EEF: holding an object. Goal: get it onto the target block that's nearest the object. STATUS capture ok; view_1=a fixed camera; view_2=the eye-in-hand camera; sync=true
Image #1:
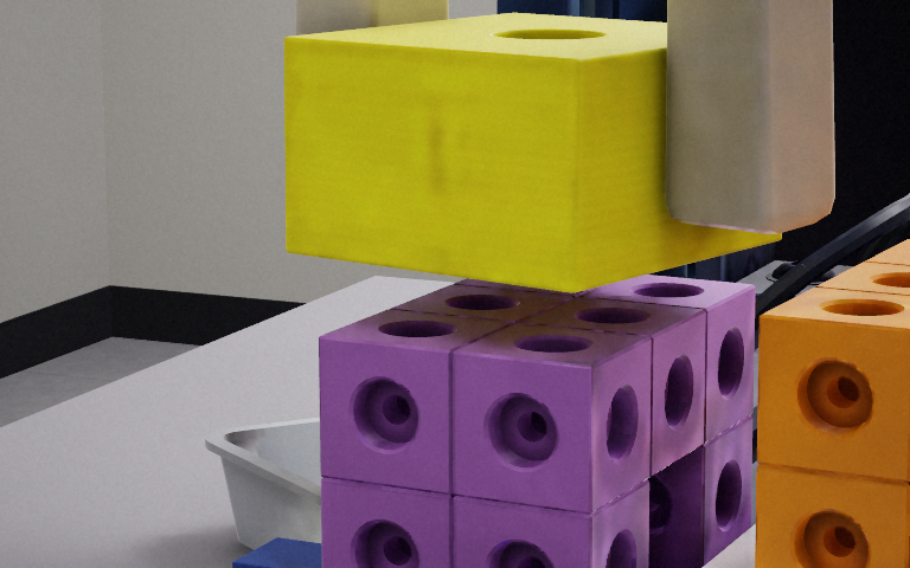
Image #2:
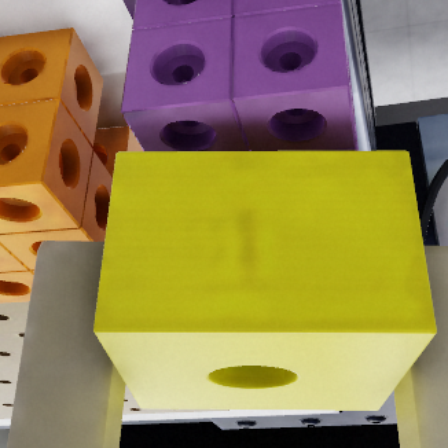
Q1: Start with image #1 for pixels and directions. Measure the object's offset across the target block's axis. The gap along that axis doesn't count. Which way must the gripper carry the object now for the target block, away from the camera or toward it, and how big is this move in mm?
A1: Away from the camera, 2.0 mm.
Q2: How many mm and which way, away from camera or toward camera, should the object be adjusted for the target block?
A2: 2.0 mm away from the camera.
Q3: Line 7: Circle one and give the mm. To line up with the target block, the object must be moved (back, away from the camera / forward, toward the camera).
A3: Back, away from the camera, 2.0 mm
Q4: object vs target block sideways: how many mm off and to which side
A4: 1.2 mm, left
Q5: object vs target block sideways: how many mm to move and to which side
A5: 1.2 mm, right
